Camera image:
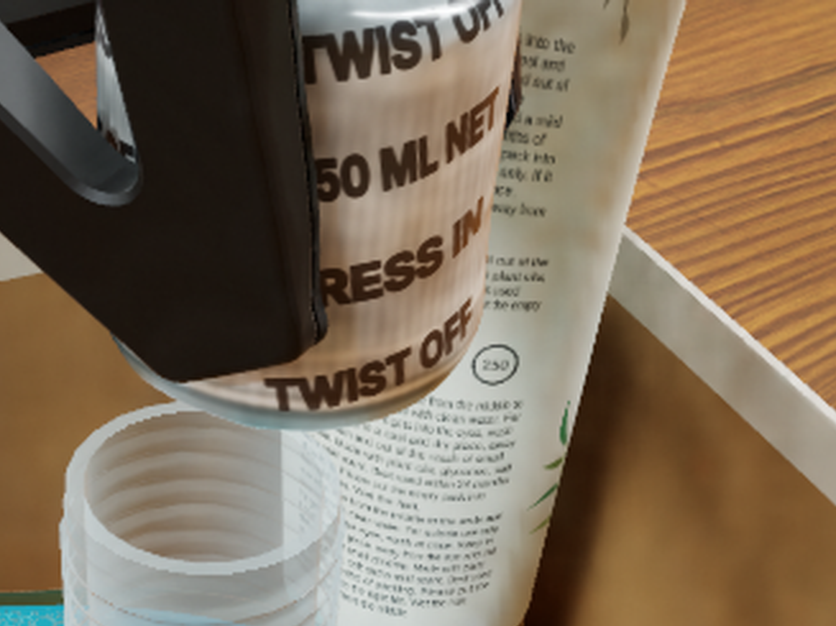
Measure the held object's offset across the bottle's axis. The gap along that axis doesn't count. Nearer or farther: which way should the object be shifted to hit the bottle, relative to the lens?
Nearer
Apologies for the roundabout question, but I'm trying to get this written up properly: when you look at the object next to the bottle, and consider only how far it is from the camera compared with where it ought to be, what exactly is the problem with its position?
It's too far from the camera
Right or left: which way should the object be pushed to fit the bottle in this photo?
It should be pushed to the left.
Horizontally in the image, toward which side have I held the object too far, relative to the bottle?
The right.
